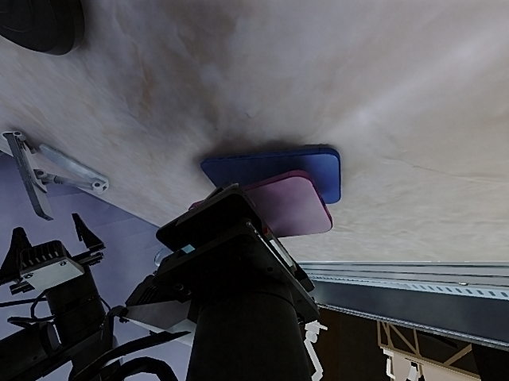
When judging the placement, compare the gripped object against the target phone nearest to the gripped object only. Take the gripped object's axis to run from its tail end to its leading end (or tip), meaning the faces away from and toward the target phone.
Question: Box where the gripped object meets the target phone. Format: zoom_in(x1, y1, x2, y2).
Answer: zoom_in(140, 70, 430, 360)
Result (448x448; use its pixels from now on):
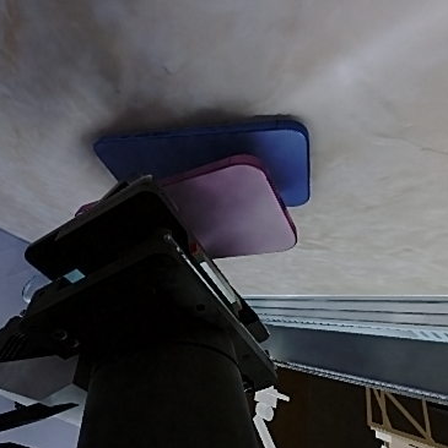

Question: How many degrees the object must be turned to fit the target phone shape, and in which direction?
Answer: 14.7° clockwise

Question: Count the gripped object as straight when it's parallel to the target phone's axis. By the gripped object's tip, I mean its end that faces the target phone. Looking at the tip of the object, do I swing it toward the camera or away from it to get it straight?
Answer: Toward

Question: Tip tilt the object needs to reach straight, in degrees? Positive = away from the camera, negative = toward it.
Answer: -12.8°

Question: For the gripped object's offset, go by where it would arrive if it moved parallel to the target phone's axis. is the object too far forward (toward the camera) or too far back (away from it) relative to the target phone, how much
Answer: too far back, 16.7 mm

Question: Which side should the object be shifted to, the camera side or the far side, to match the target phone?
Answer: The camera side, 16.7 mm.
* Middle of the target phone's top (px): [192, 174]
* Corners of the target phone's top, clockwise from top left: [85, 142], [309, 126], [309, 209], [131, 199]
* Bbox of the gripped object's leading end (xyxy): [73, 146, 302, 261]
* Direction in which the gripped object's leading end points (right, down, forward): [0.27, -0.65, 0.71]
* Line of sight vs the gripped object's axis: 51.8°
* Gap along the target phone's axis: 31.1 mm
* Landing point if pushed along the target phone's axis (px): [186, 186]
